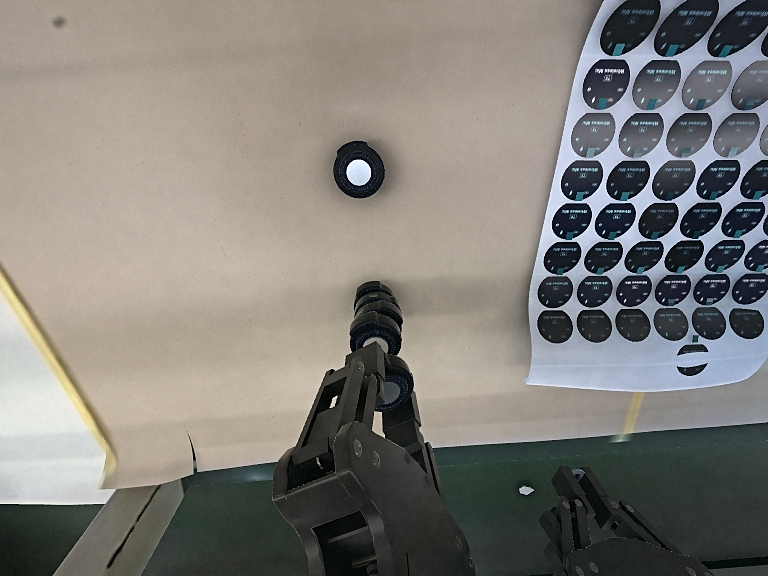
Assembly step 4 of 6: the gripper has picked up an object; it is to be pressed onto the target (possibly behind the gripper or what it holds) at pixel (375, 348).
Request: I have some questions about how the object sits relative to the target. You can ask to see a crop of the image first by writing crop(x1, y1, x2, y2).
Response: crop(320, 320, 430, 430)
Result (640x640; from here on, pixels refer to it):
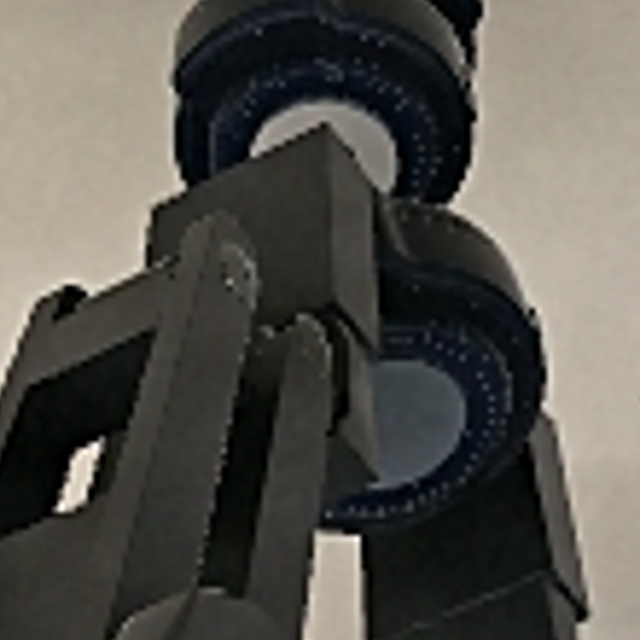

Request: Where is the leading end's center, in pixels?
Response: (356, 323)

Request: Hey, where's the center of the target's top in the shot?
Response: (323, 167)

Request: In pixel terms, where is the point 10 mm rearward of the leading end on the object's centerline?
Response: (375, 401)

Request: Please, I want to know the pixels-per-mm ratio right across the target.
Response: 10.5

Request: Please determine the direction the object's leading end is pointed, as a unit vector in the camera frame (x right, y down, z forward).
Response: [-0.17, -0.41, 0.90]

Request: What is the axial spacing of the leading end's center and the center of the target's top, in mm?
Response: 14.8 mm

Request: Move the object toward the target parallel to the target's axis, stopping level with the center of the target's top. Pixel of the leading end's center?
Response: (352, 219)

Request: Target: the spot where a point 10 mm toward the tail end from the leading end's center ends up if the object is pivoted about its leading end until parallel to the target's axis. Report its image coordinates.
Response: (359, 403)

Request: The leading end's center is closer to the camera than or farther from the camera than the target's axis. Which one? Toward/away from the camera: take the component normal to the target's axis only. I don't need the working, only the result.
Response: farther

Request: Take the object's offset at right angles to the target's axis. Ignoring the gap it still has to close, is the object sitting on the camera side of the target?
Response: No

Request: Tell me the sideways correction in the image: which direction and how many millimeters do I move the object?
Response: Left, 2.7 mm

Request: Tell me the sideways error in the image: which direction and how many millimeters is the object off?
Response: Right, 2.7 mm
